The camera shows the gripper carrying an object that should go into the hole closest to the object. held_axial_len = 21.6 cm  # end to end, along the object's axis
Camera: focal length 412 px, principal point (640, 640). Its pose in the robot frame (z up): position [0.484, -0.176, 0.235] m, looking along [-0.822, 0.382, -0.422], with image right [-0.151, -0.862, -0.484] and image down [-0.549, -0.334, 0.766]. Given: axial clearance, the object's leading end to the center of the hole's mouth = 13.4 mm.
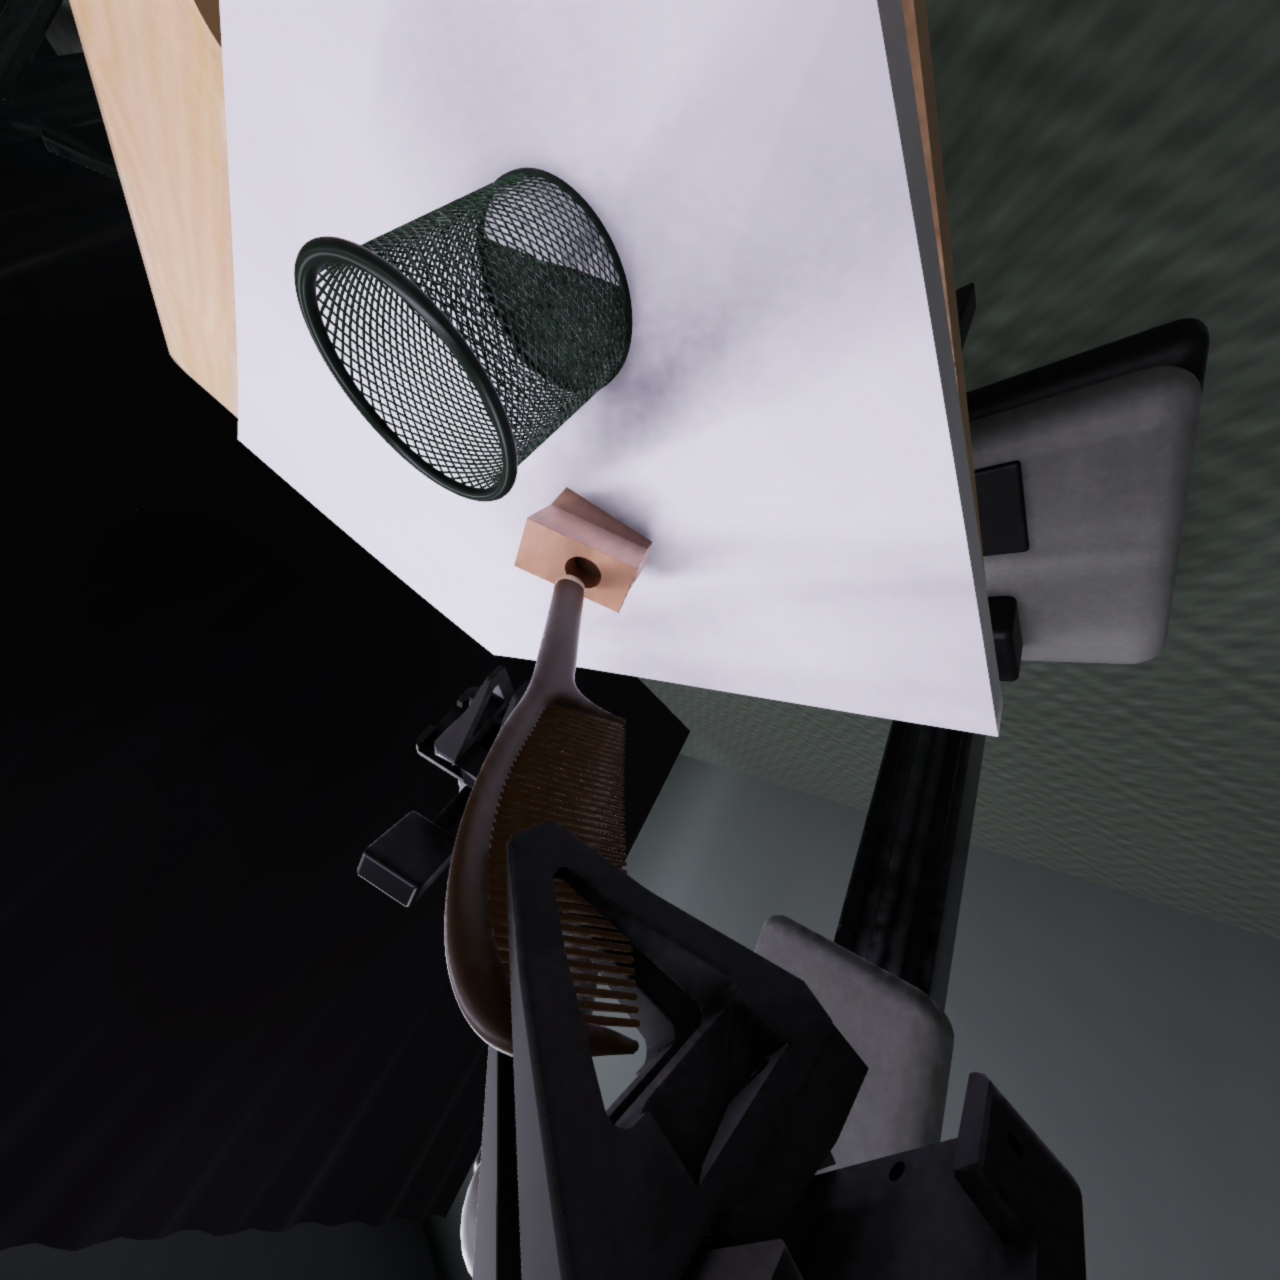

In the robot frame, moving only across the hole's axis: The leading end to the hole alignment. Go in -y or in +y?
-y

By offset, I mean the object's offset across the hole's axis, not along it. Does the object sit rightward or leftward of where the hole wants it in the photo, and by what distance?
Leftward, 5 mm

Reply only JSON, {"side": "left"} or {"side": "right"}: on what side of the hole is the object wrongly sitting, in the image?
{"side": "left"}

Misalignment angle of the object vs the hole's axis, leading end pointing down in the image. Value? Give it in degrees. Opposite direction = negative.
-5

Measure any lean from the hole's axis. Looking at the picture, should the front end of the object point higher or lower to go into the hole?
lower

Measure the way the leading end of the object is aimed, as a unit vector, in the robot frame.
[-0.38, 0.55, -0.74]

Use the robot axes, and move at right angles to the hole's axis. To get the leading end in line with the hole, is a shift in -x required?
no

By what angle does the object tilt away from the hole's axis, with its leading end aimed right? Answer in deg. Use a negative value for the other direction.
-12

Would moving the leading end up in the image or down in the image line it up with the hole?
up

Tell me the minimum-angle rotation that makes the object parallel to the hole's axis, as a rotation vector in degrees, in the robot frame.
[-10, 3, 7]

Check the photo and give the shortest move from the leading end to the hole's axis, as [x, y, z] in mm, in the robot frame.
[2.2, -3.9, -3.1]
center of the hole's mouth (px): (583, 572)
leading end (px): (570, 583)
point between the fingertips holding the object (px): (524, 838)
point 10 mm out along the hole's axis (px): (578, 577)
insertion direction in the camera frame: [0.14, -0.47, 0.87]
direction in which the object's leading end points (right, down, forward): [-0.06, -0.55, 0.84]
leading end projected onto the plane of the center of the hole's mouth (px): (576, 576)
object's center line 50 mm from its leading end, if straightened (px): (543, 617)
